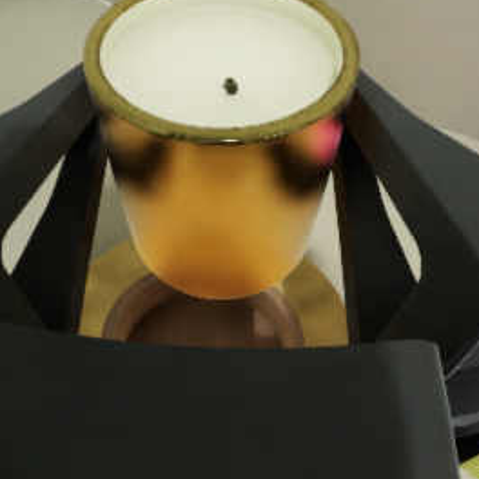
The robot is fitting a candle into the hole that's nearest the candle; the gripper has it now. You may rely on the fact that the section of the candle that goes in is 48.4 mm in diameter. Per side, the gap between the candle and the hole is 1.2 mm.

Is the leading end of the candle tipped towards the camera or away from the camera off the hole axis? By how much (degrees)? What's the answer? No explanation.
Towards, 1.0°
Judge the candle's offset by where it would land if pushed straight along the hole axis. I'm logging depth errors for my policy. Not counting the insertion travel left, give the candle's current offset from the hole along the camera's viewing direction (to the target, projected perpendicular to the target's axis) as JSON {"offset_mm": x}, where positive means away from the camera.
{"offset_mm": 25.0}
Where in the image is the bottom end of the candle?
[221, 225]
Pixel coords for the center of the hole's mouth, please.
[202, 344]
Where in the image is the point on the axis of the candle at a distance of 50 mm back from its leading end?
[221, 88]
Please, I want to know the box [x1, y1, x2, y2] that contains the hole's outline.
[112, 270, 292, 427]
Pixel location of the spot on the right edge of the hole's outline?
[292, 342]
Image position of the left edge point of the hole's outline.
[112, 341]
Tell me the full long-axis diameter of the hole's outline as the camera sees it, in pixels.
180 px
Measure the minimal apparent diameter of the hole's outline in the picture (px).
157 px
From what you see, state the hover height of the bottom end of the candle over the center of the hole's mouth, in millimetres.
27.4 mm
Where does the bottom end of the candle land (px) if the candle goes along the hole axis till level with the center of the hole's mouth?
[220, 271]
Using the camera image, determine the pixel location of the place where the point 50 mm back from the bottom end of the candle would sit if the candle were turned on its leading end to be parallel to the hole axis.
[224, 91]
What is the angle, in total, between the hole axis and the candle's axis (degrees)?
1.3°
